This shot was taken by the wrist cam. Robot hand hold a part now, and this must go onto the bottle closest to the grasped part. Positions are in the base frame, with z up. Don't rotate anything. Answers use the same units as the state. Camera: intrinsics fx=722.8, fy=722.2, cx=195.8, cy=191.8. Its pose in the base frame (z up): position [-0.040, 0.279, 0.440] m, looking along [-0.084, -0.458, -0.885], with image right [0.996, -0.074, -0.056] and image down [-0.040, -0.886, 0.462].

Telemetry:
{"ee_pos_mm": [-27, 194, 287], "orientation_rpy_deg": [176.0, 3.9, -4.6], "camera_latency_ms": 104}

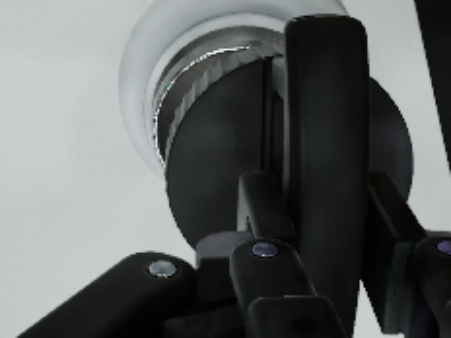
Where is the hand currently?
[-27, 194, 287]
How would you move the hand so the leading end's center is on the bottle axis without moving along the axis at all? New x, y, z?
[-38, 197, 287]
